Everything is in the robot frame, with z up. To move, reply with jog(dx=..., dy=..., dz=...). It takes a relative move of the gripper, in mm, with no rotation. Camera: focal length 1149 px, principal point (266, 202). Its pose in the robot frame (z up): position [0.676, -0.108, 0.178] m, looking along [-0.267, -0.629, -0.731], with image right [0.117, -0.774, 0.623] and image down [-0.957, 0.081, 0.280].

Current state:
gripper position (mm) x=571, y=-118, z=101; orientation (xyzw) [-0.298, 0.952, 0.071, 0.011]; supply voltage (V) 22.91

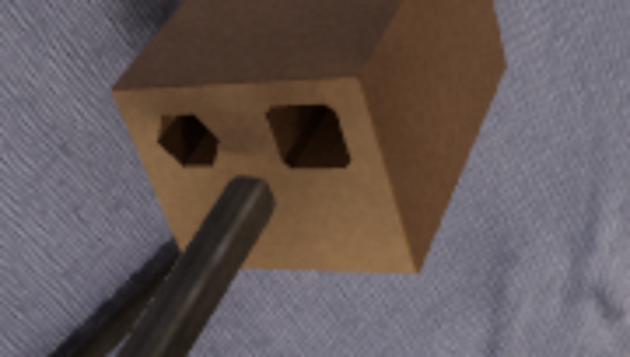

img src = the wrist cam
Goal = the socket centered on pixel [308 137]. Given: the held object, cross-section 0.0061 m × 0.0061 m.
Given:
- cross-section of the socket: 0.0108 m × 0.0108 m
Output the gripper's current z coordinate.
101 mm
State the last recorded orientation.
[-0.298, 0.952, 0.071, 0.011]
